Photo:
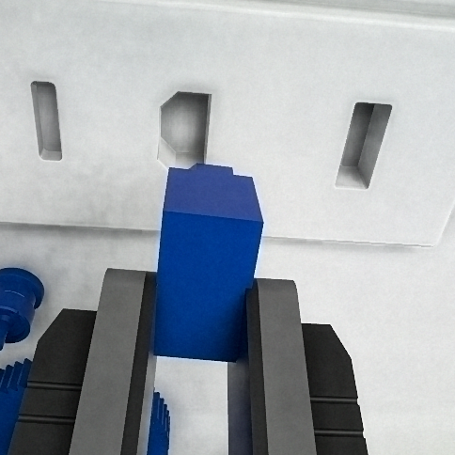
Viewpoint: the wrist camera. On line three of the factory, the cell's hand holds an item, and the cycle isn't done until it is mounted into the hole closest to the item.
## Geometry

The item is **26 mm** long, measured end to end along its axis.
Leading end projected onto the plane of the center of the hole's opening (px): (201, 137)
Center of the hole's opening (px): (183, 137)
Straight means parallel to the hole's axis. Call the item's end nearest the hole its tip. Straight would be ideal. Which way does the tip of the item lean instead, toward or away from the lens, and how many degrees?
Away from the lens, 11°
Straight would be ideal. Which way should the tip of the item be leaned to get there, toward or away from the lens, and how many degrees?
Toward the lens, 11°
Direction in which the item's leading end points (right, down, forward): [-0.03, -0.48, 0.88]
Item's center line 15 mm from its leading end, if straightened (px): (202, 269)
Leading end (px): (202, 212)
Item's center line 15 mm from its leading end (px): (202, 252)
